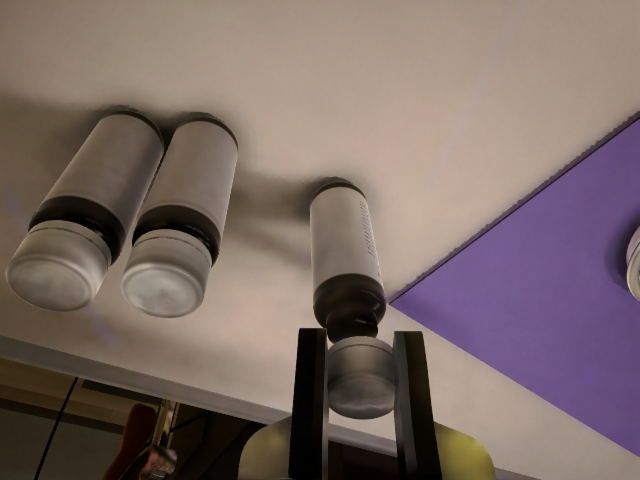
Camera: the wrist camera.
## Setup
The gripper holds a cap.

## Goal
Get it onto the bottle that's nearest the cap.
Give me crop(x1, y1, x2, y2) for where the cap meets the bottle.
crop(290, 270, 430, 410)
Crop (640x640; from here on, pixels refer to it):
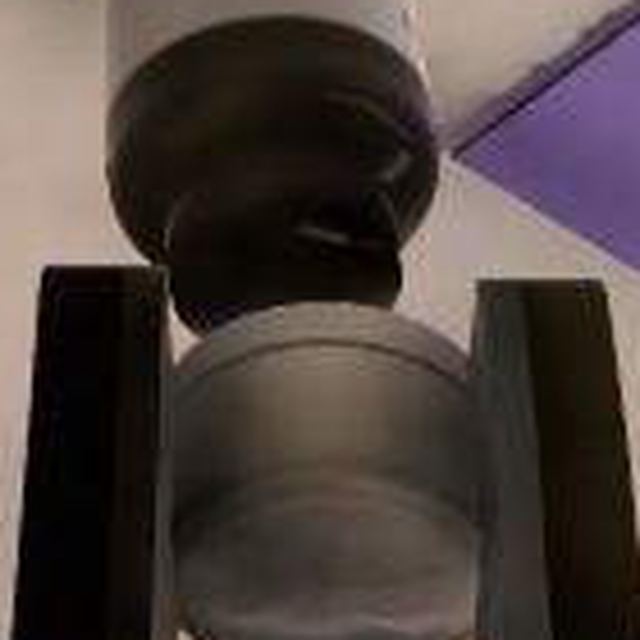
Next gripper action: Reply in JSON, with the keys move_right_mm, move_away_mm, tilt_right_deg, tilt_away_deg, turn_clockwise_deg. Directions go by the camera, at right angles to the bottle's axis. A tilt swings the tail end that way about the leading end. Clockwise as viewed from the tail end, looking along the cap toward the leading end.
{"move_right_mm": -1.6, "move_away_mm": -0.7, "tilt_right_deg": 4, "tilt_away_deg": 5, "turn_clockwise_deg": 0}
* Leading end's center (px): [324, 410]
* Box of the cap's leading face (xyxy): [161, 298, 490, 513]
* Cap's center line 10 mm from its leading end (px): [328, 540]
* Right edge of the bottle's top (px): [404, 273]
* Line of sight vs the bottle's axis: 52 degrees
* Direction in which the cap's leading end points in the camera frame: [0.05, -0.59, 0.81]
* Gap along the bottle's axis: 9.8 mm
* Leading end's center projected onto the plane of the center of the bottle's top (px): [309, 290]
